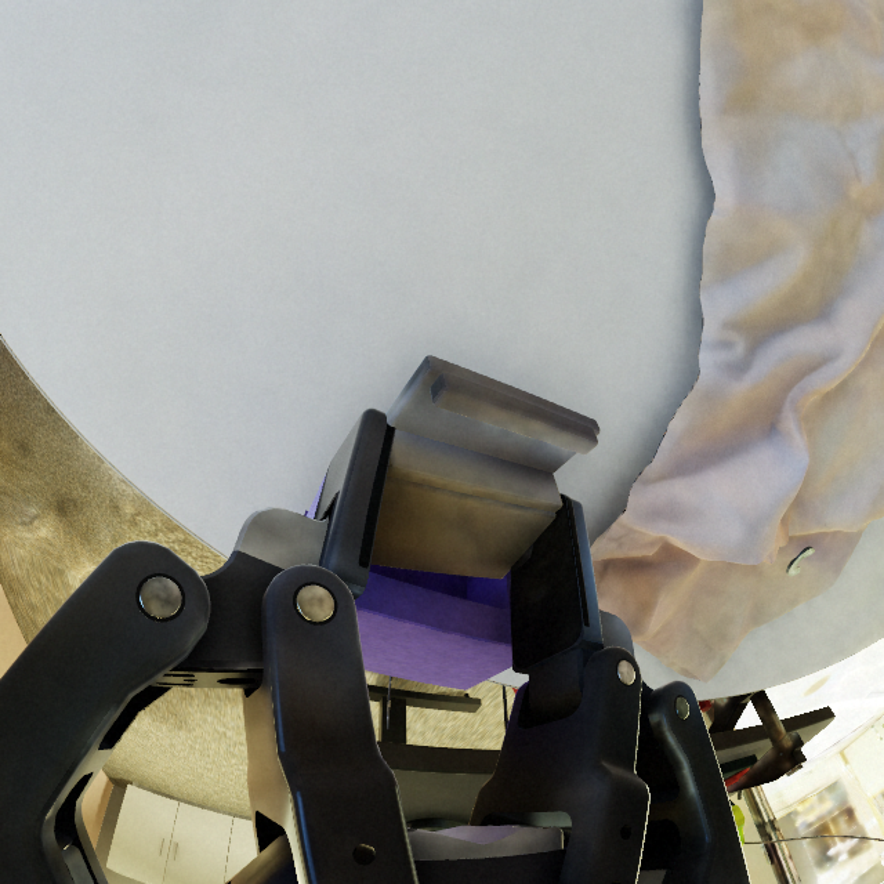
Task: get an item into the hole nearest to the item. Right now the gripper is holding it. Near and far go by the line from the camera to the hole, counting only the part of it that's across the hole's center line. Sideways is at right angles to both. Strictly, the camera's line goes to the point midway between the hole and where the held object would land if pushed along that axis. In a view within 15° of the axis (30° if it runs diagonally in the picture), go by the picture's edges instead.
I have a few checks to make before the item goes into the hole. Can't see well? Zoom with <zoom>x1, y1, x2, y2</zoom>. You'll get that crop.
<zoom>200, 280, 660, 740</zoom>
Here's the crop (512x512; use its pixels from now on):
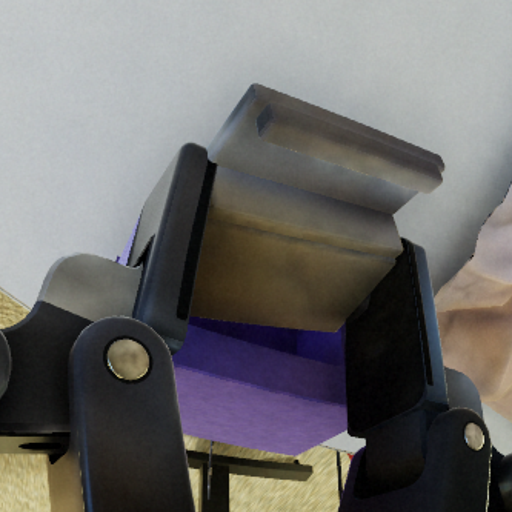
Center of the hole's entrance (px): (260, 306)
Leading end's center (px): (247, 284)
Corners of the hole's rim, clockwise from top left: (177, 241), (338, 297), (343, 367), (162, 315)
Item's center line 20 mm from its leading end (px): (298, 236)
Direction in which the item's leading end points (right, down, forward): [-0.51, 0.59, 0.63]
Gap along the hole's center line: 6.7 mm
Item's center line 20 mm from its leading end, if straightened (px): (293, 228)
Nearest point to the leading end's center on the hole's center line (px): (274, 291)
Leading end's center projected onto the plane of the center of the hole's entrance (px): (234, 299)
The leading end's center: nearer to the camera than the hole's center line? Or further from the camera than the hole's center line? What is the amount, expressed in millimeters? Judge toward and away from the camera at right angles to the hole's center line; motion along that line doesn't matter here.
3.6 mm nearer
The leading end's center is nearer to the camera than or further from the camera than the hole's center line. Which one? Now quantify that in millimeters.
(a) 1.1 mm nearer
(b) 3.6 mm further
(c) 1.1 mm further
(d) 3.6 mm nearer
d
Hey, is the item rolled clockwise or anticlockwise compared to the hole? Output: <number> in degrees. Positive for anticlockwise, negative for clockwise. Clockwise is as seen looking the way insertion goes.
12
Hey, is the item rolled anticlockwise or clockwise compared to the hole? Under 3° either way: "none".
Anticlockwise
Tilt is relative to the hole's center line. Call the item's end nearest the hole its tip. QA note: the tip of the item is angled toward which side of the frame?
Left
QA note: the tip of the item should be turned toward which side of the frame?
Right
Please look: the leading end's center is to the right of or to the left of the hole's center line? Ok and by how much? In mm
5.5 mm left
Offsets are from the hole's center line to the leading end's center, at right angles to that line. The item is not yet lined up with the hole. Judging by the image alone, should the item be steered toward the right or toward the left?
Toward the right
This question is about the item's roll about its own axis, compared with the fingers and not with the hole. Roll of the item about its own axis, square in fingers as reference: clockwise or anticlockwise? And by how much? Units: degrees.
12° anticlockwise
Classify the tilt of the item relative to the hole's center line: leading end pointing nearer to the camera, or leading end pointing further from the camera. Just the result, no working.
Further
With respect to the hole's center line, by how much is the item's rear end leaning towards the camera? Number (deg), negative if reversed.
2
